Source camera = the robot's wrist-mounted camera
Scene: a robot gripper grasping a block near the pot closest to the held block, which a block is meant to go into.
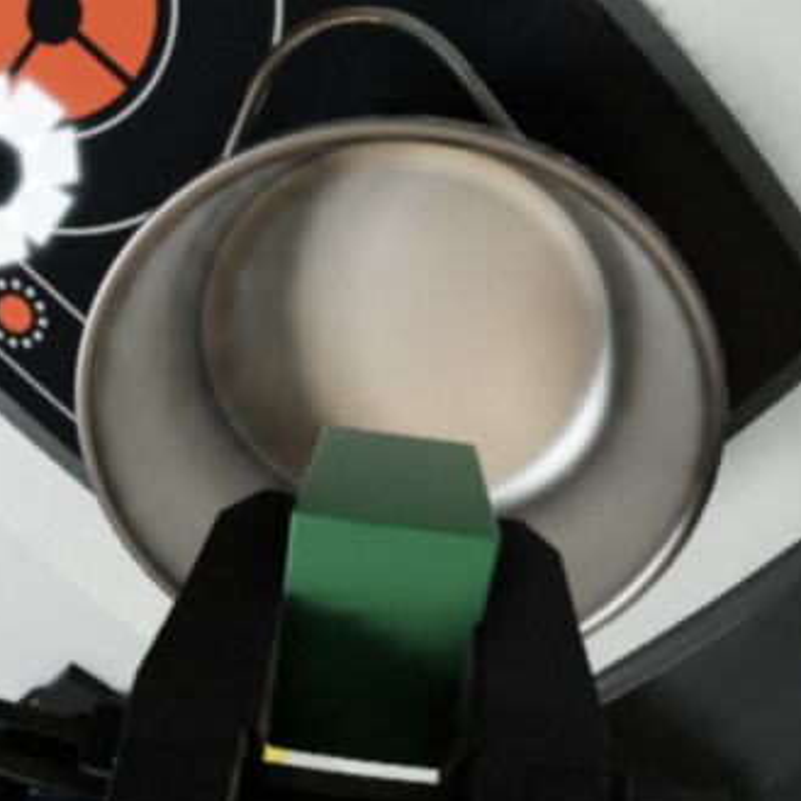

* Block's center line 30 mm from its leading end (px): (378, 626)
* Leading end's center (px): (385, 537)
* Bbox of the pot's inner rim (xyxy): [87, 135, 711, 678]
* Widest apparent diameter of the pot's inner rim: 624 px
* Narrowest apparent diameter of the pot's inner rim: 539 px
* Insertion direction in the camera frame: [0.12, -0.42, 0.90]
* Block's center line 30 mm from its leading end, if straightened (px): (371, 666)
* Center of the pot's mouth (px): (395, 465)
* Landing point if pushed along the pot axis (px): (388, 502)
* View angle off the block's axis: 24.6 degrees
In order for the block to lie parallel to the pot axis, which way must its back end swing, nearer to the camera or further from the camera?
Further
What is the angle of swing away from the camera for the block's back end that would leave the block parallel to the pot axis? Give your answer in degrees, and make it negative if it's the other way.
14.4
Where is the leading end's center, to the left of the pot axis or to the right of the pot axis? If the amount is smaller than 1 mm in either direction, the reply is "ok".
ok
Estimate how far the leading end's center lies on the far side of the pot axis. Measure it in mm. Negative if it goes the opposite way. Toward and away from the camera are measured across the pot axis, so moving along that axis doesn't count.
8.4
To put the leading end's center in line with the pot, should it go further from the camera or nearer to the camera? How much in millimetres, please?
Nearer, 8.4 mm
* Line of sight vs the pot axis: 33.6 degrees
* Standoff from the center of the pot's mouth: 10.2 mm
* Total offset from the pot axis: 8.4 mm
